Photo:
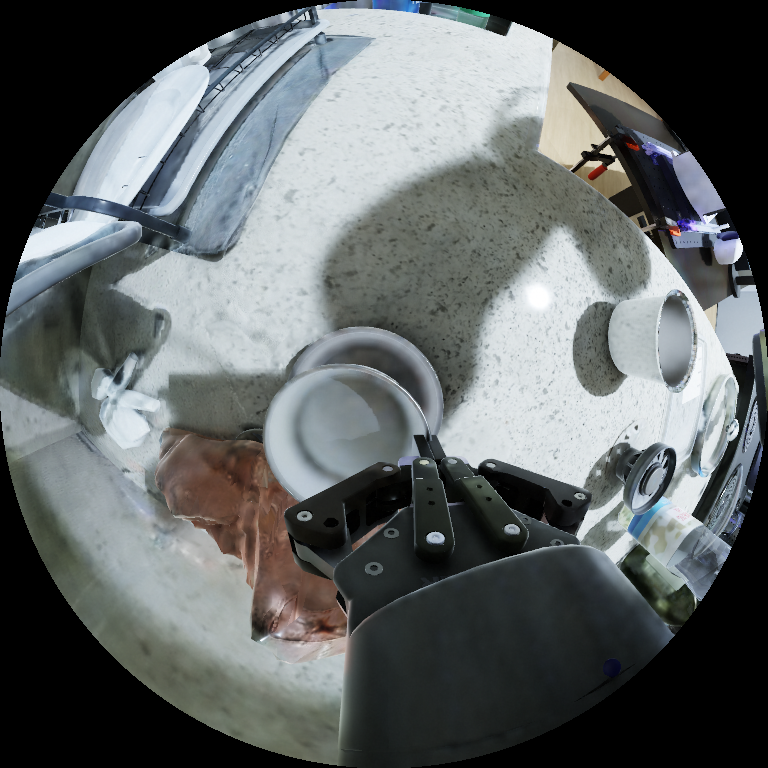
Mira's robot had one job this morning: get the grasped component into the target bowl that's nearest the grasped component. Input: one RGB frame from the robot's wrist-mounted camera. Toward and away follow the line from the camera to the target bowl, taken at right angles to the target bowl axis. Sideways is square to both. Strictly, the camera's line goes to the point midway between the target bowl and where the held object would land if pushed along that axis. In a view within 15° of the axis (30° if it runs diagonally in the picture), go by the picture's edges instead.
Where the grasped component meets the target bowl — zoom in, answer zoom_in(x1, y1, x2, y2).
zoom_in(260, 270, 540, 550)
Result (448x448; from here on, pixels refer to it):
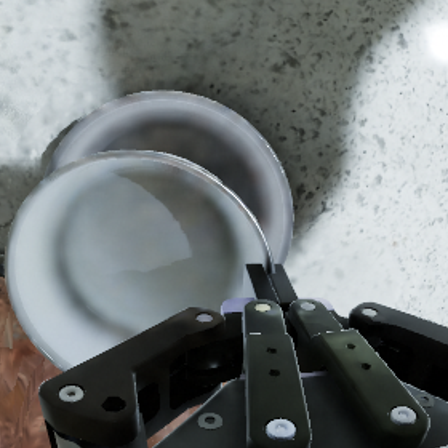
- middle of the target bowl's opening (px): (162, 224)
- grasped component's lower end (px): (148, 253)
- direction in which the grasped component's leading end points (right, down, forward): [0.03, -0.20, 0.98]
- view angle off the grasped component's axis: 23.1°
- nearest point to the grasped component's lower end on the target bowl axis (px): (159, 232)
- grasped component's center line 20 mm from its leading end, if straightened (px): (142, 269)
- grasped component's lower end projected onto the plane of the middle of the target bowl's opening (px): (151, 245)
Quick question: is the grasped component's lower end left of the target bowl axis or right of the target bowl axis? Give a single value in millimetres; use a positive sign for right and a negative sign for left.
-1.1
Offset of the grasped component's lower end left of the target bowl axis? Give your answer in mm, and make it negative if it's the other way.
+1.1
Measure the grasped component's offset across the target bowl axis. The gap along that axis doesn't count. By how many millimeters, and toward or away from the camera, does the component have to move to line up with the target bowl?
12.3 mm toward the camera.
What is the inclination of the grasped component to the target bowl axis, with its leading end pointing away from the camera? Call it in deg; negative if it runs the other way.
-1.6
